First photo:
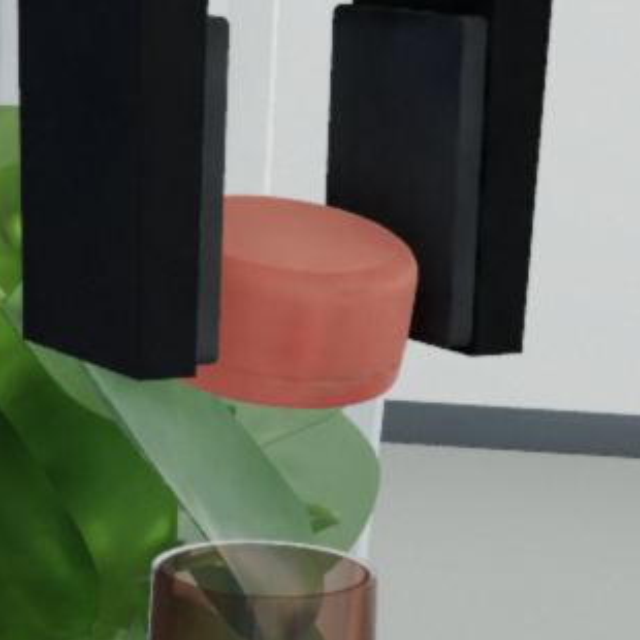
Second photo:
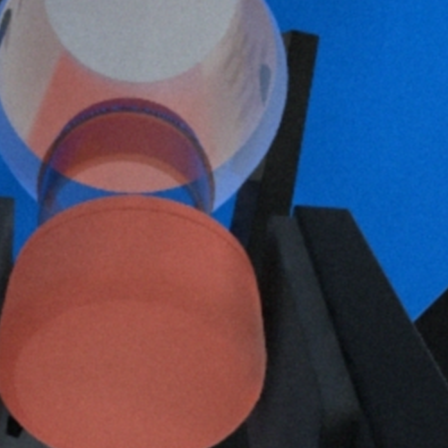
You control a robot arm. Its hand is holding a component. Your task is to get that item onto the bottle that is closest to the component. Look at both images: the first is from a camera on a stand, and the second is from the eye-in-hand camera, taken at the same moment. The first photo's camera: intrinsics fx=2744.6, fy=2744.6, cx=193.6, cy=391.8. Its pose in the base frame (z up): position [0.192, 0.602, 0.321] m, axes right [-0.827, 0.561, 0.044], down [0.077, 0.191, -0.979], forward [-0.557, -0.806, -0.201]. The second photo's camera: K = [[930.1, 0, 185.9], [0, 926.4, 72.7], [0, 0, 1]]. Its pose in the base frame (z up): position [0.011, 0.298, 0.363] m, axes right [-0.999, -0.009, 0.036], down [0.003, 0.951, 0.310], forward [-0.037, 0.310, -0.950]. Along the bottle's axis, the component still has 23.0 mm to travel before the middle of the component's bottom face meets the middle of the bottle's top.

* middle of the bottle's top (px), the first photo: (265, 568)
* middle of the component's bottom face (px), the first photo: (267, 358)
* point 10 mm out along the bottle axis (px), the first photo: (269, 481)
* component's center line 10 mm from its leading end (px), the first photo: (280, 275)
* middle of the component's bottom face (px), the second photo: (134, 289)
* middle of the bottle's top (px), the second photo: (123, 231)
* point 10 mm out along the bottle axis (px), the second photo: (121, 266)
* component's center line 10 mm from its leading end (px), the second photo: (130, 350)
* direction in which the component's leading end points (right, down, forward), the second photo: [-0.01, -0.49, 0.87]
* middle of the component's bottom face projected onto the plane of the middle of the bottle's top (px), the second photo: (137, 205)
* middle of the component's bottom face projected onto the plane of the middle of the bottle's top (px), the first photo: (257, 556)
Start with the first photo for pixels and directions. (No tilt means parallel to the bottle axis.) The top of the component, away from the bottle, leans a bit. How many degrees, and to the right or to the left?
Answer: 6° to the right
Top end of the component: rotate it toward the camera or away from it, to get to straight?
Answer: Away
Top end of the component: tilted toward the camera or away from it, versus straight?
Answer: Toward
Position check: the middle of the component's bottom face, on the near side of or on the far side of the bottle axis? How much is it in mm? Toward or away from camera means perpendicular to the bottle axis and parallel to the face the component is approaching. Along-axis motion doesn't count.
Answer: 4.7 mm to the far side
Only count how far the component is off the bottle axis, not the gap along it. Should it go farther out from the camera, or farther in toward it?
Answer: Farther in toward the camera, 4.7 mm.
